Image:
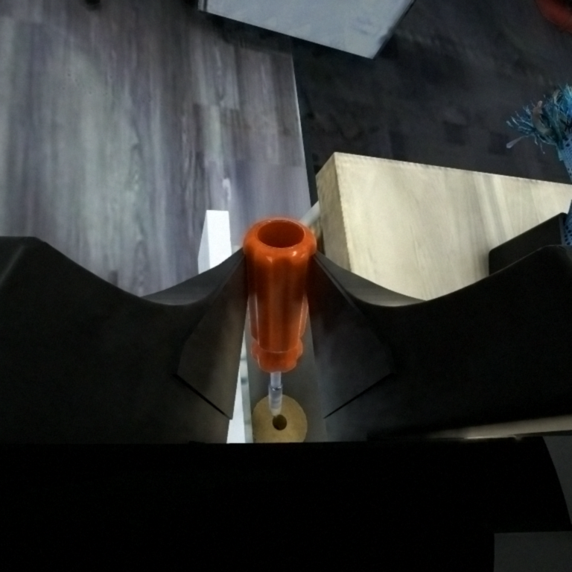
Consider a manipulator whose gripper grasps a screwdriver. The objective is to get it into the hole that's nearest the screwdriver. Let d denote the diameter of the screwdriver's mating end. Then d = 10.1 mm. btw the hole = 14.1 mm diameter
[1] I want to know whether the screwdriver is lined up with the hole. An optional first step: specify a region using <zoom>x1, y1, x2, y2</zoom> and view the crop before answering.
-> <zoom>230, 370, 330, 470</zoom>
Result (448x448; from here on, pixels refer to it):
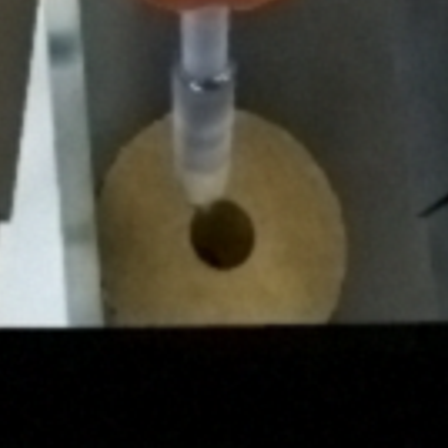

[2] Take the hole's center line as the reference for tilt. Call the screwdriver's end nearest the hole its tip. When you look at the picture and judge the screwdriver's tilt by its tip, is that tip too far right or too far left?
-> The tip is too far right.

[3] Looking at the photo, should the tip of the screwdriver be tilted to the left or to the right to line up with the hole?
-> To the left.

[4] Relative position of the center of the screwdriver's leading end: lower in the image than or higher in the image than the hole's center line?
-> lower

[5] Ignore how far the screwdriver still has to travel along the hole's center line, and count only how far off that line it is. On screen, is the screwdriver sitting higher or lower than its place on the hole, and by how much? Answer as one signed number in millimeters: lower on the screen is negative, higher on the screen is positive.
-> -4.4 mm
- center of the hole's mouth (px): (222, 234)
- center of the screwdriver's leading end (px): (200, 204)
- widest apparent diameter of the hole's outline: 72 px
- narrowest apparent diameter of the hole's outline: 64 px
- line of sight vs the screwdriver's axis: 20°
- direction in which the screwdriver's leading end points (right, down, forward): [-0.04, 0.70, 0.72]
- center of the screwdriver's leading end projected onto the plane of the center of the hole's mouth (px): (172, 252)
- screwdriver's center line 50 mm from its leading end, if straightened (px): (266, 93)
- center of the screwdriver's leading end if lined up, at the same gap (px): (253, 186)
